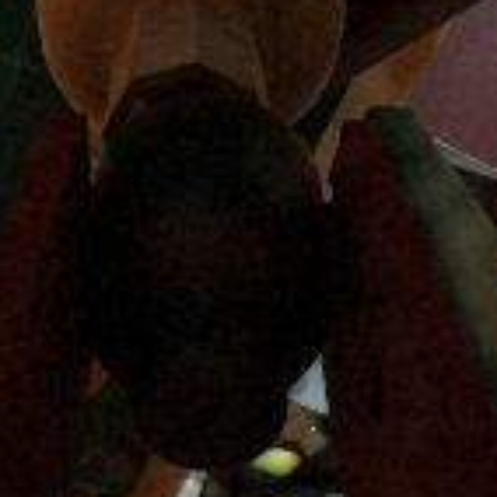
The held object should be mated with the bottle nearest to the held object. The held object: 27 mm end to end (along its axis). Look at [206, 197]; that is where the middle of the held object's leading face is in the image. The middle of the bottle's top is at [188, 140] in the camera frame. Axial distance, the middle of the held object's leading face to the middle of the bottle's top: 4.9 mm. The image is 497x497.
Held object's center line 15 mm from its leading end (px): [206, 300]
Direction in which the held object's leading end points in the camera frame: [0.00, -0.56, 0.83]
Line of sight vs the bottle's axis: 29 deg
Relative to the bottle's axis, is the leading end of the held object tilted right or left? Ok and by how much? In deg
0 deg
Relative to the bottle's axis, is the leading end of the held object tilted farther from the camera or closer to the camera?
Farther
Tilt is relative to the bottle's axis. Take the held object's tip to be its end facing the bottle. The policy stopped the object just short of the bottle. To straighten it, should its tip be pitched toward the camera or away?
Its tip should be pitched toward the camera.
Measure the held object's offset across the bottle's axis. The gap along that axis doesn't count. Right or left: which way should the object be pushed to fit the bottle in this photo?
It should be pushed to the left.
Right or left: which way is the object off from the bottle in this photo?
It's off to the right.
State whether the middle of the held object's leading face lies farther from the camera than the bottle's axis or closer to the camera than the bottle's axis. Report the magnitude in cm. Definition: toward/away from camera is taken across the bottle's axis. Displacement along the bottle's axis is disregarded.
0.26 cm farther
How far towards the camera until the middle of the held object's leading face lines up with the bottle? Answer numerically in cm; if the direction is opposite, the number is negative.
0.26
